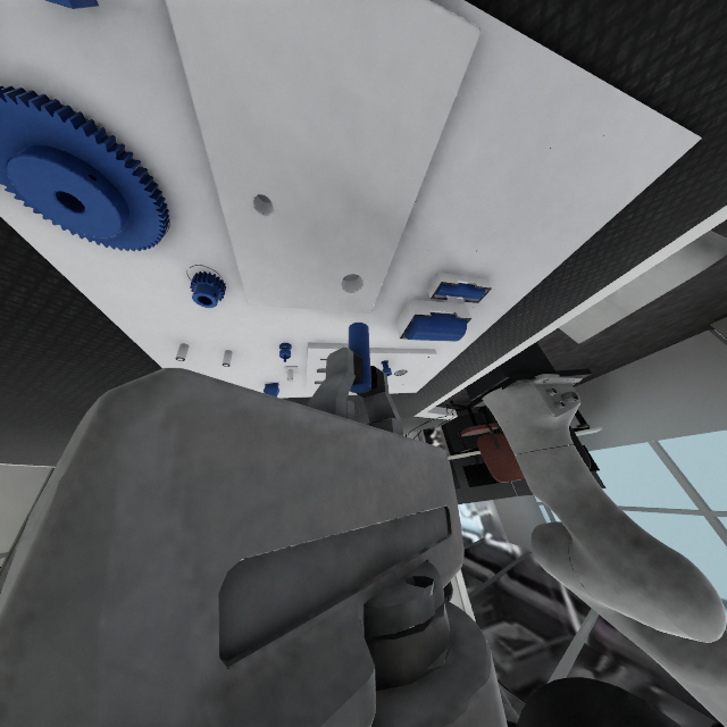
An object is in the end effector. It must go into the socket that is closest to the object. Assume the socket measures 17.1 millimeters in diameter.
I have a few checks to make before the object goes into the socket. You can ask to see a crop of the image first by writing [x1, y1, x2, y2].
[300, 270, 450, 420]
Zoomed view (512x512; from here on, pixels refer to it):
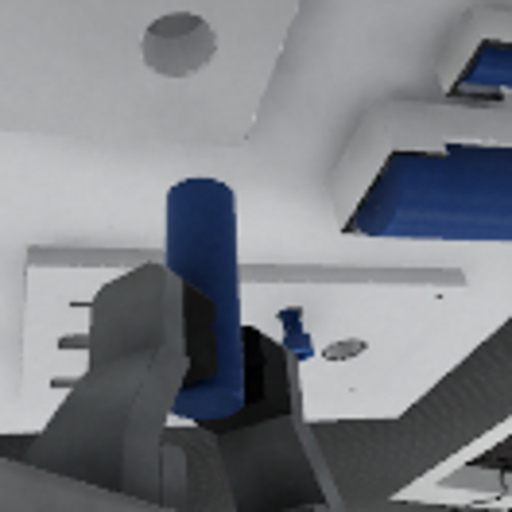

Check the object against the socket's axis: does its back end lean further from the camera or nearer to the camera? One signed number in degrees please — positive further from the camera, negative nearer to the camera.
-1

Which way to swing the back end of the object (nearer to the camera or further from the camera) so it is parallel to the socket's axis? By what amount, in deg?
further, 1 deg

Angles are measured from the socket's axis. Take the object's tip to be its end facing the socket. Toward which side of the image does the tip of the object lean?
Right

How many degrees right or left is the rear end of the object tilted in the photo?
7° left.

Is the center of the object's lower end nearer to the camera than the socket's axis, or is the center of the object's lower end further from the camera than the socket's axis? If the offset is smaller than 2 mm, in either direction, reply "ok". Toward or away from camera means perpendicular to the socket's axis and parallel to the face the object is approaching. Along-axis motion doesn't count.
further

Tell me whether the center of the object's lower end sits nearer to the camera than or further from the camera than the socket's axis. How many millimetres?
further, 11.7 mm

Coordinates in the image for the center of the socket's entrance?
(178,47)

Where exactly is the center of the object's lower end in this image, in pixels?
(200,198)

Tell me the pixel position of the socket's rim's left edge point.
(140,53)

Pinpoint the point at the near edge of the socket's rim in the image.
(173,14)

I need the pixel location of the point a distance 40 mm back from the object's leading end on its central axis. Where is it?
(202,361)

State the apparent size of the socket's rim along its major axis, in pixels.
77 px

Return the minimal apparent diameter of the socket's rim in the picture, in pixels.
62 px

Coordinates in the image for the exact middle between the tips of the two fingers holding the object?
(201,313)

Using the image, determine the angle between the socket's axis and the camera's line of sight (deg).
40 deg

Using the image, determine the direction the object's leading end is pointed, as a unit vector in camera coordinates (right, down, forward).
[-0.02, -0.87, 0.50]

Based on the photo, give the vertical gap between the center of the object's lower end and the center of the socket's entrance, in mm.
34.9 mm

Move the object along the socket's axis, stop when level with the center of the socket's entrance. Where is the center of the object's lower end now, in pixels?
(181,86)

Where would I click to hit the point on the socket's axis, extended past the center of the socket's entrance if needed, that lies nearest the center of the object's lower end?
(198,162)
